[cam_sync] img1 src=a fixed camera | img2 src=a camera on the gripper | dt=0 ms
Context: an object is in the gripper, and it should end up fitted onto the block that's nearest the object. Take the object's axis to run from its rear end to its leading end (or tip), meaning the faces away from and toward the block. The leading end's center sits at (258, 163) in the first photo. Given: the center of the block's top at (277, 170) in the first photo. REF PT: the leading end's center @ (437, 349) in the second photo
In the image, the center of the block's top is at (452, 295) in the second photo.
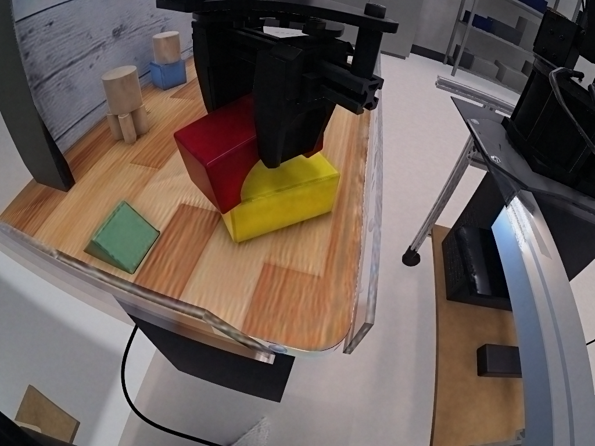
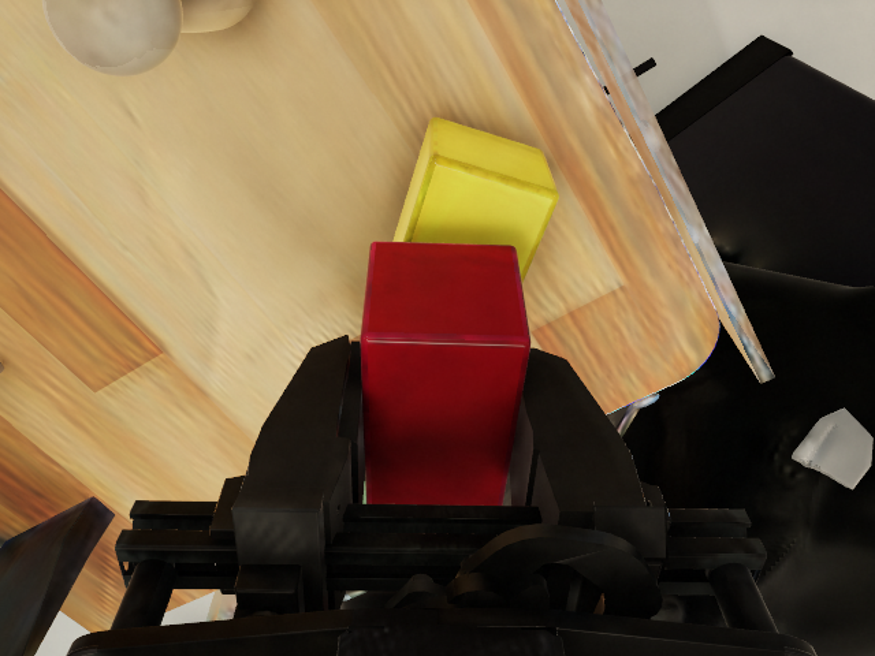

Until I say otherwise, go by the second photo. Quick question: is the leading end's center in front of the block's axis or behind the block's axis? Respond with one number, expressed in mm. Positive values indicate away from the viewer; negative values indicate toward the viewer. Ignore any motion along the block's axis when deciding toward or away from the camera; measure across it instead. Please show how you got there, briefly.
The second photo: leading end at (437, 349), block at (452, 295)
The first photo: leading end at (258, 163), block at (277, 170)
Let g be the gap along the axis, d the offset away from the second photo's camera, and s the offset to the right in the second photo
s ≈ -3.9 mm
In the second photo it looks 12.1 mm out along the axis: 0.5 g + 0.87 d + 0.02 s = 12.1
In the first photo it looks 2.8 mm out along the axis: 0.78 g - 0.45 d - 0.43 s = 2.8
Solving: g = 7.1 mm, d = 9.9 mm
Answer: 9.9
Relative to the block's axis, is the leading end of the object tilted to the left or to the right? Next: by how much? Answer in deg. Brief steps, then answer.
Leading end at (437, 349)
20 mm back along its center line: (438, 415)
If it were straight, that would be at (437, 404)
The difference has a component of 0.0 px to the right
At about 4.83 px/mm, that's 0.0 / 4.83 = 0.0 mm
Its rear end leans asin(0.0 / 20) = 0° that way
Answer: 0 degrees
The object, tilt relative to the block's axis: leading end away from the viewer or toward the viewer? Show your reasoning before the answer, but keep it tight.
Leading end at (437, 349)
20 mm back along its center line: (438, 415)
If it were straight, that would be at (437, 404)
The difference has a component of 12.0 px away from the viewer
At about 3.78 px/mm, that's 12.0 / 3.78 = 3.2 mm
Its rear end leans asin(3.2 / 20) = 9° that way, so its leading end points toward the viewer
Answer: Toward
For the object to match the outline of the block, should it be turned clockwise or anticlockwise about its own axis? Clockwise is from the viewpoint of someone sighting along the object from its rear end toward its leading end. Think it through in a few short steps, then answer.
Across its leading end, its midline runs from (372, 348) to (501, 351)
Matched to the block, that would run from (374, 335) to (497, 363)
So it's rolled about 15° anticlockwise
Answer: Clockwise
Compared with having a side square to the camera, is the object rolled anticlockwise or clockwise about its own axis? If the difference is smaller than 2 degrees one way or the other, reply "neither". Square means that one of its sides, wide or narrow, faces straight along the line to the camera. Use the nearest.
Clockwise
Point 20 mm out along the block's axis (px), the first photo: (279, 137)
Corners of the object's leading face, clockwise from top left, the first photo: (190, 180), (285, 124), (323, 149), (223, 216)
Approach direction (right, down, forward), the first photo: [-0.09, 0.66, 0.75]
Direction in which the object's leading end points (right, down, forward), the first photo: [0.02, 0.57, 0.82]
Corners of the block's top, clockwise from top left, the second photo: (430, 154), (563, 194), (470, 409), (358, 382)
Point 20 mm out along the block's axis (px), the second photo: (455, 344)
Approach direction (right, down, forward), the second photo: [-0.01, -0.54, 0.84]
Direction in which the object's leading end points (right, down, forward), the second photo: [-0.01, -0.66, 0.75]
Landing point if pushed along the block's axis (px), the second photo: (436, 332)
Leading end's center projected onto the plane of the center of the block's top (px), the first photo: (258, 175)
